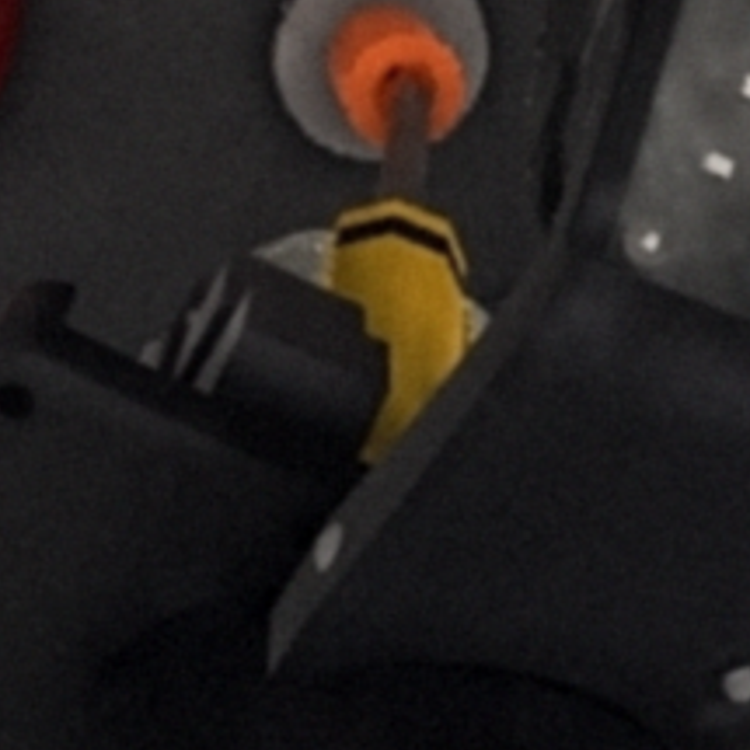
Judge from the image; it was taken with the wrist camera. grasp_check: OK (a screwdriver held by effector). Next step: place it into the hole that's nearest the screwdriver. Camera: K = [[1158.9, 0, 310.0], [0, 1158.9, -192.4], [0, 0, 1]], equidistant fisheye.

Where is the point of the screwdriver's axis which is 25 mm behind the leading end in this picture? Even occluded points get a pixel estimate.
(406, 148)
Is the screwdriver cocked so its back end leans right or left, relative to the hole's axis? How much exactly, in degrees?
left, 13.5 degrees
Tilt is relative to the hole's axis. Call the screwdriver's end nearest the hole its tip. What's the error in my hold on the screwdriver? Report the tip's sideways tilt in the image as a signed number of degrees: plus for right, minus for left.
13.5°
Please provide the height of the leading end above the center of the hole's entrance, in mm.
1.9 mm
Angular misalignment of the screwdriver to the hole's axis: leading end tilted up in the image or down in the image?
up
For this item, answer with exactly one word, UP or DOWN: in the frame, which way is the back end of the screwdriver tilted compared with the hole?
DOWN
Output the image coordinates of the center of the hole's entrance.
(404, 92)
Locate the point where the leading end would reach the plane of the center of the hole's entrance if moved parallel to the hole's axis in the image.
(411, 91)
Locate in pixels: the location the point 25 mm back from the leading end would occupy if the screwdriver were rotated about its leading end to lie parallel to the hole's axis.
(435, 126)
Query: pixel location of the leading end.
(413, 93)
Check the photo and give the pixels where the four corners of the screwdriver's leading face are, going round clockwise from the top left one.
(405, 73), (435, 87), (420, 112), (390, 99)
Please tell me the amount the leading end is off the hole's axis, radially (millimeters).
1.5 mm
